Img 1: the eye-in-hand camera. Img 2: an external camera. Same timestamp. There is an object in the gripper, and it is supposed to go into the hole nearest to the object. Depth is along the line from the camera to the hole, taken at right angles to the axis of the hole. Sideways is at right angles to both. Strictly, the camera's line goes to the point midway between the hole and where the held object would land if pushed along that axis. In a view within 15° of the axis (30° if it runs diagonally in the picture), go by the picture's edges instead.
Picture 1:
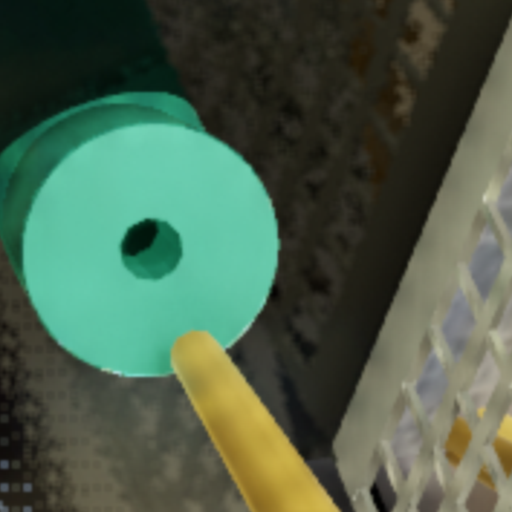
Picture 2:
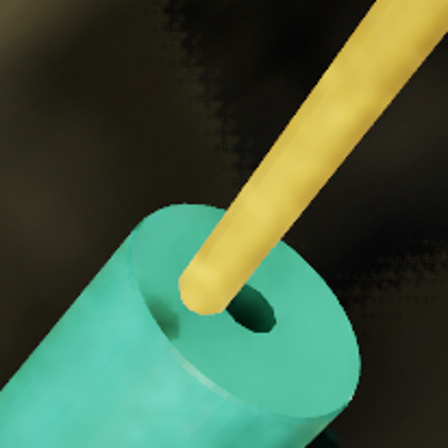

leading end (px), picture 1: [193, 351]
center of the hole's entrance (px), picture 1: [151, 249]
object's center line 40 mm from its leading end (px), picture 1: [282, 492]
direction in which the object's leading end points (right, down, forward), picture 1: [-0.33, -0.12, 0.94]
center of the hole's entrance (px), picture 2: [248, 307]
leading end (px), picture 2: [198, 298]
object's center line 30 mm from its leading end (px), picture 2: [375, 64]
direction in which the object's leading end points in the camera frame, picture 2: [-0.34, 0.58, 0.74]
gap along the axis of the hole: 3.7 mm
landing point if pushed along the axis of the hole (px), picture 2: [175, 324]
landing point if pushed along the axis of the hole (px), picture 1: [188, 345]
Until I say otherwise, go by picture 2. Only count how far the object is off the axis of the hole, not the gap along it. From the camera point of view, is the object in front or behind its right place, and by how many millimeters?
In front, 9.4 mm
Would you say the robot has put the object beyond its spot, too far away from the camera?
No
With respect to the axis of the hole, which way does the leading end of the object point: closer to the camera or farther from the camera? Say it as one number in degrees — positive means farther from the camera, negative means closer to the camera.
9
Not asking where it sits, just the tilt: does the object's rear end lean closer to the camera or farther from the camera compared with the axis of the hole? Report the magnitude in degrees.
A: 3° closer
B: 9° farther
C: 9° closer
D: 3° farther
C
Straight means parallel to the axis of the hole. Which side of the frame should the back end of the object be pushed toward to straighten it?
Right
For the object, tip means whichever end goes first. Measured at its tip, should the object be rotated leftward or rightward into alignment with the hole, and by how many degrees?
Leftward, 3°
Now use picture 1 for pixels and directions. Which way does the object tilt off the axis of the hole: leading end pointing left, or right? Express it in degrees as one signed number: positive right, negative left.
-4
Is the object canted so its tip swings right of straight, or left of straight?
Left
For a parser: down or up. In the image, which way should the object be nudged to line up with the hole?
up
